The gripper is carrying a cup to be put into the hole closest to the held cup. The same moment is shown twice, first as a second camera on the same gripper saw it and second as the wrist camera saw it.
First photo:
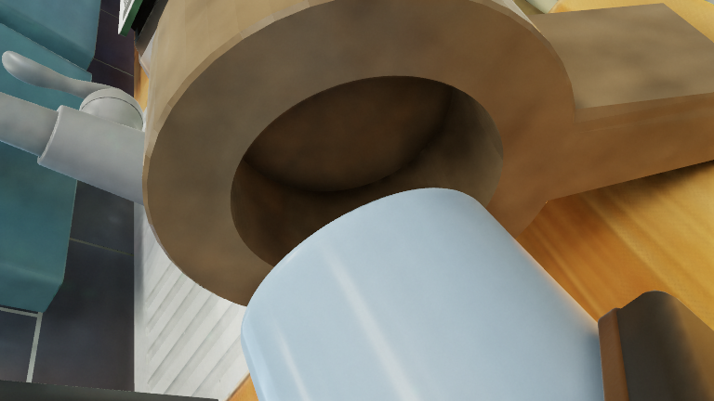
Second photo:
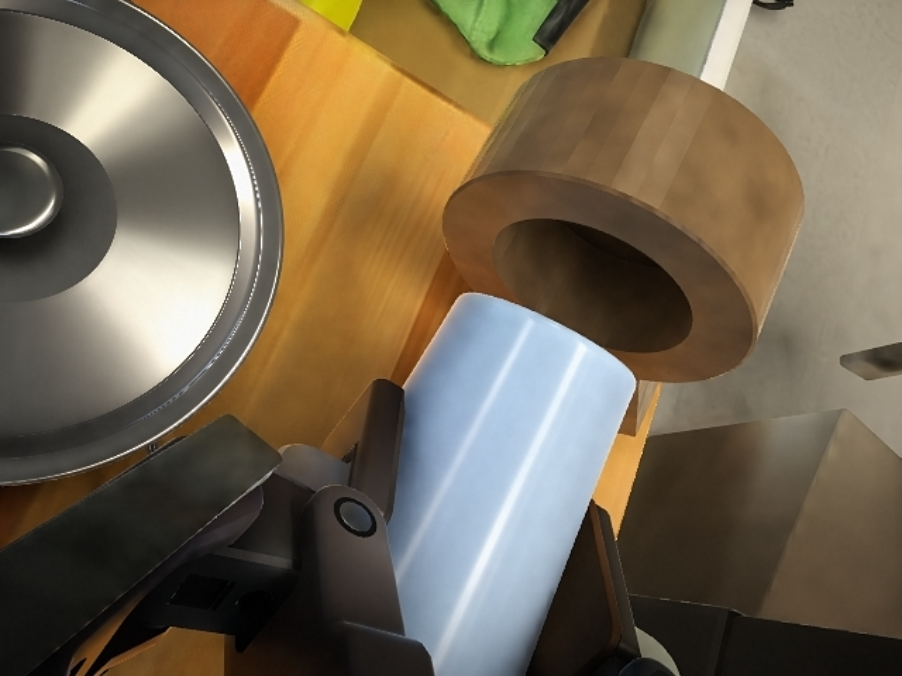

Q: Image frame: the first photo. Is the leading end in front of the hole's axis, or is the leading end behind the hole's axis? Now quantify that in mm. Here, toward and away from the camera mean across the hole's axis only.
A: Behind, 0.8 mm

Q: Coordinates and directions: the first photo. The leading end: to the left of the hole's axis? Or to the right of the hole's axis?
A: Left

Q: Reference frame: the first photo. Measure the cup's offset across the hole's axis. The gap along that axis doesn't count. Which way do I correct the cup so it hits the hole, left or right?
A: right

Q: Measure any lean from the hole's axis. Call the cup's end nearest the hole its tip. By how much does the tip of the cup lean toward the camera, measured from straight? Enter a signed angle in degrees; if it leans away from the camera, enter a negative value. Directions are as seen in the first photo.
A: 8°

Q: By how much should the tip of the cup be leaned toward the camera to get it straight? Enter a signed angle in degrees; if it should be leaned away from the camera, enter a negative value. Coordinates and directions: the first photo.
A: -8°
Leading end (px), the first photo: (367, 282)
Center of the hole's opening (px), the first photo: (371, 195)
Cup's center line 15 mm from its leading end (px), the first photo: (423, 374)
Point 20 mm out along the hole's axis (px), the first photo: (406, 298)
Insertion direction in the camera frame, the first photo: [-0.21, -0.70, 0.68]
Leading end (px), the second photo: (547, 337)
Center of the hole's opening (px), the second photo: (587, 290)
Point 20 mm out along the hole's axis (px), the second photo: (547, 371)
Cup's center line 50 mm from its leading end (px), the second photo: (428, 573)
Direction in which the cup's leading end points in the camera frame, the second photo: [0.46, -0.88, 0.12]
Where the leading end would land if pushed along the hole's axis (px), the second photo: (578, 276)
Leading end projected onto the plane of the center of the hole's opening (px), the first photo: (345, 206)

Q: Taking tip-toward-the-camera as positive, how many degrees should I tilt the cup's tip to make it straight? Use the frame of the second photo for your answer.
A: -16 degrees

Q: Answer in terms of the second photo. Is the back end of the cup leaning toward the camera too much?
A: No
